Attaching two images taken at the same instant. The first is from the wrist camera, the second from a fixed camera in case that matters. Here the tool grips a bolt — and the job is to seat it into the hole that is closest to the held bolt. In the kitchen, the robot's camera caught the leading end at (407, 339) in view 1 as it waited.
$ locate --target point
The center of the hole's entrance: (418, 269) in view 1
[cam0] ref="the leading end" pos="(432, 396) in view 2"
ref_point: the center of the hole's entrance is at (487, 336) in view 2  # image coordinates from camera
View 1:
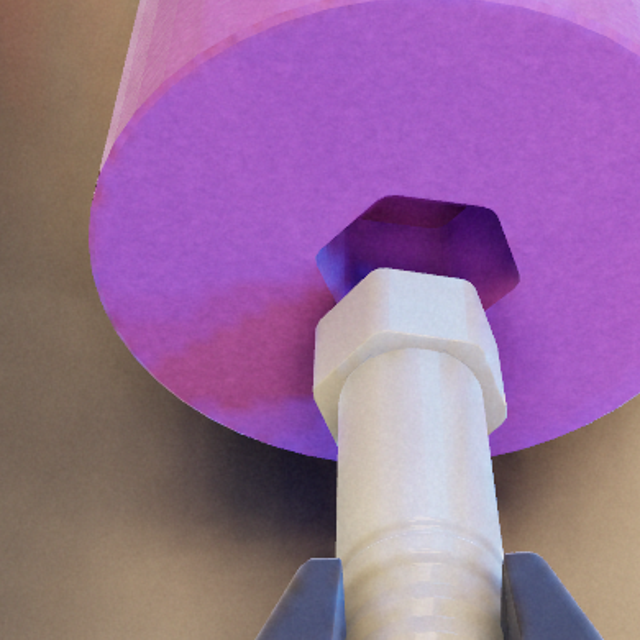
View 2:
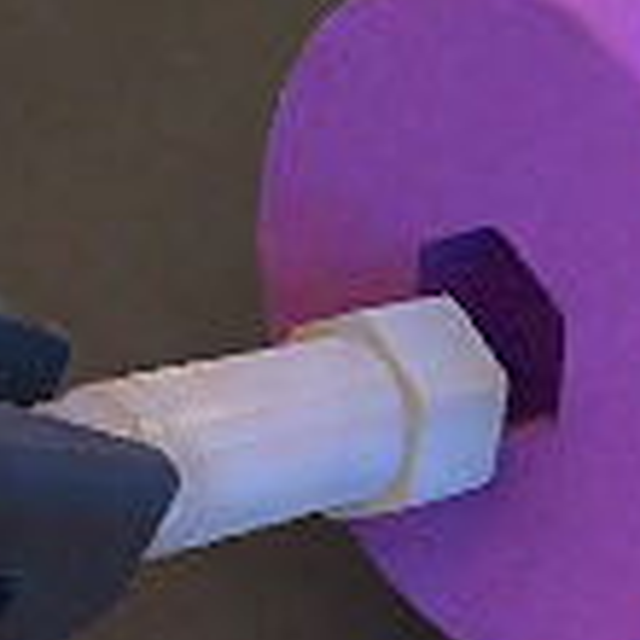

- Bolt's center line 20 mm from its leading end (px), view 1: (414, 466)
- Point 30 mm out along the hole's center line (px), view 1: (434, 499)
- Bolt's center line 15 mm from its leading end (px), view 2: (312, 425)
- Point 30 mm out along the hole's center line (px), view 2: (219, 432)
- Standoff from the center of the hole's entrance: 3.0 mm
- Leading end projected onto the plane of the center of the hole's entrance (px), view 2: (455, 387)
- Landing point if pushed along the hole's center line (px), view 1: (406, 319)
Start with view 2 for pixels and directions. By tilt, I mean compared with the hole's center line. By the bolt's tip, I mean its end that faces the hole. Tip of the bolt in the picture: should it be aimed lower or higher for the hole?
higher
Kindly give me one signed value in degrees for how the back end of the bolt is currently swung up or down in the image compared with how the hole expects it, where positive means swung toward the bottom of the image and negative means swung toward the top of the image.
-5.5°
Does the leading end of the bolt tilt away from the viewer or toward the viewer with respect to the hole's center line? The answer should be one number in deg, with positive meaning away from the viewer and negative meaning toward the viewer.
+7.0
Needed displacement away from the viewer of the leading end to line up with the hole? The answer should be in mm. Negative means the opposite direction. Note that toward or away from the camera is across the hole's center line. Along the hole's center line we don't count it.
-7.2
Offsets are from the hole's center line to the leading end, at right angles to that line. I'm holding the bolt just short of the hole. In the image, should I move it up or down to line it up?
up
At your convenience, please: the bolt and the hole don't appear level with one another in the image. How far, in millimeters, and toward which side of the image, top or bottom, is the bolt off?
Toward the bottom, 3.6 mm
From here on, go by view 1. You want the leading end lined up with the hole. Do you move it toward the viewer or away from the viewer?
Toward
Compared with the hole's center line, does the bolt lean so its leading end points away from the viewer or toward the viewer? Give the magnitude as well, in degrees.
8.9° away
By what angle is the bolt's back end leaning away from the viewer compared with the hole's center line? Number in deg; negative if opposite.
-8.9
